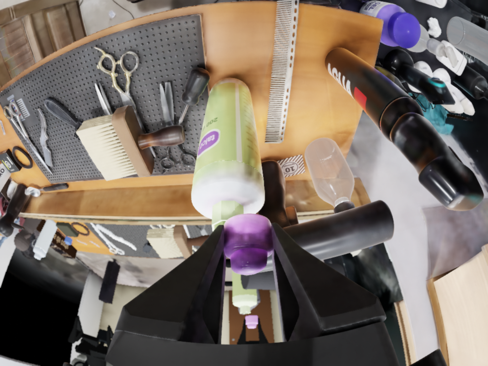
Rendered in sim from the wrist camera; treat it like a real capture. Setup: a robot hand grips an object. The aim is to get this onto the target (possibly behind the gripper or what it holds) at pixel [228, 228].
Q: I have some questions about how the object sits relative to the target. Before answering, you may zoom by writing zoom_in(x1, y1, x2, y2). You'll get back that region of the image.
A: zoom_in(190, 180, 310, 300)
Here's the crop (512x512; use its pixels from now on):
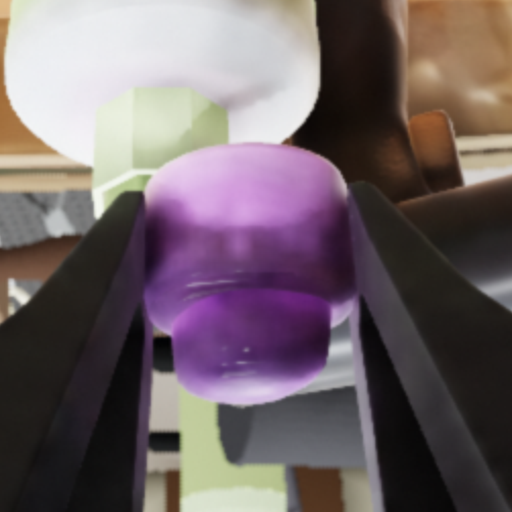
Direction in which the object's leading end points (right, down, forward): [-0.04, -0.76, 0.65]
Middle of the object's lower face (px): (244, 192)
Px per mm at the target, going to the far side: 3.2
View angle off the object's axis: 61°

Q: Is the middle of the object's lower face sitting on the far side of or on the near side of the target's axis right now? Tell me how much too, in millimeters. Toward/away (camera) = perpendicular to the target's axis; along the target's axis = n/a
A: Near side, 15 mm

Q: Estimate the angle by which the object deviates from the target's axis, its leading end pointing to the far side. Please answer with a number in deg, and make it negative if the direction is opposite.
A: -1
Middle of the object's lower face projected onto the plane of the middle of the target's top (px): (242, 152)
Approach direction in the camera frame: [-0.04, -0.75, 0.66]

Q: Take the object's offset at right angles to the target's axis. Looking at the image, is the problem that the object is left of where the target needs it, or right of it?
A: It's right of it.

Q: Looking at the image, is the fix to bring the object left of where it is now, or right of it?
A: The fix is to bring it left.
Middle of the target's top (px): (162, 205)
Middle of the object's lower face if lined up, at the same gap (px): (162, 242)
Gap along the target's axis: 6 mm
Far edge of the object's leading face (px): (242, 237)
